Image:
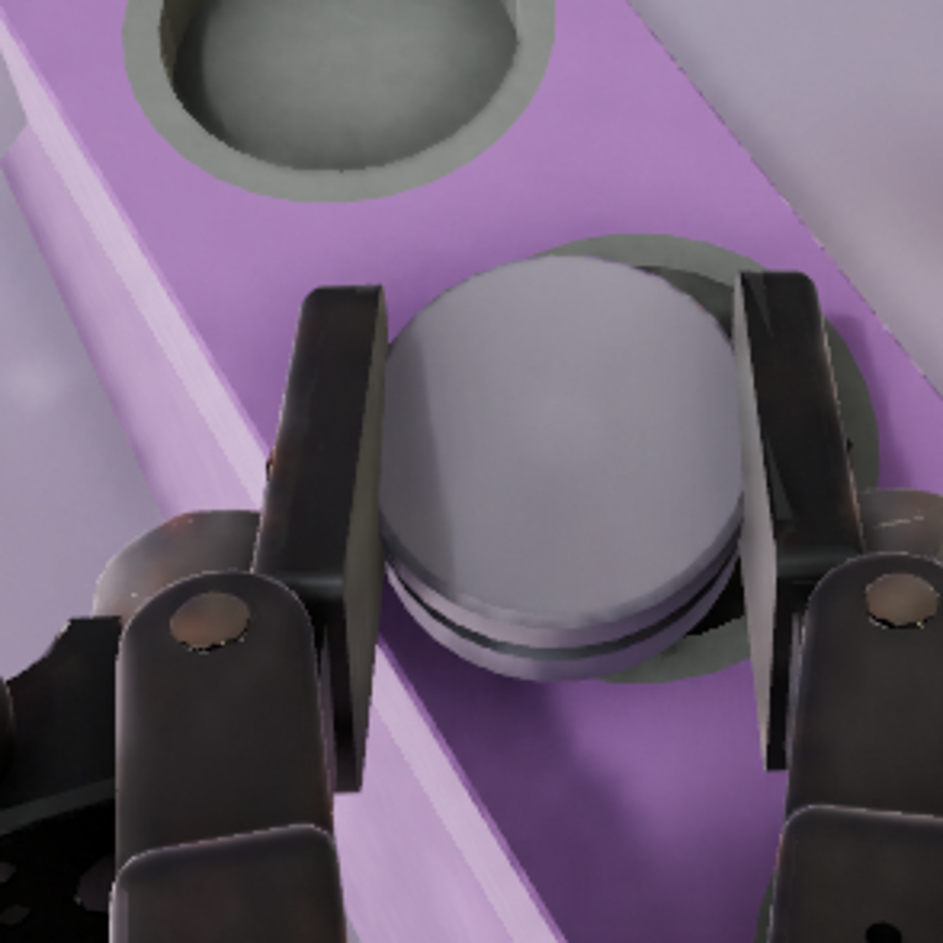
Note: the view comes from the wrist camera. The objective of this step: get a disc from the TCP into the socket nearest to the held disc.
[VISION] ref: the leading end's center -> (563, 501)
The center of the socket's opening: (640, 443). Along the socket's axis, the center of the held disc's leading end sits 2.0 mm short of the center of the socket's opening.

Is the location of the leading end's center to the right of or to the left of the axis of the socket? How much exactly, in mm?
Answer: left, 6.9 mm

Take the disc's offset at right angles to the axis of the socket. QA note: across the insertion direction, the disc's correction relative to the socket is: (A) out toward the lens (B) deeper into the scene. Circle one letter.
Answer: B

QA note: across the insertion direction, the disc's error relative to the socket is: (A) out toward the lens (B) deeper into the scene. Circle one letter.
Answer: A

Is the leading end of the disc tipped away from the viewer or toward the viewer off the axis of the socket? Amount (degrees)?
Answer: 0°
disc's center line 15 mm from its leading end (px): (561, 431)
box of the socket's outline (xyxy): [438, 266, 840, 641]
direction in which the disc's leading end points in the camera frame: [-0.07, 0.58, 0.81]
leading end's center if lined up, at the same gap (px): (641, 434)
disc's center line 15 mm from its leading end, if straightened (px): (563, 432)
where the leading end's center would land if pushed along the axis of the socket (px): (562, 510)
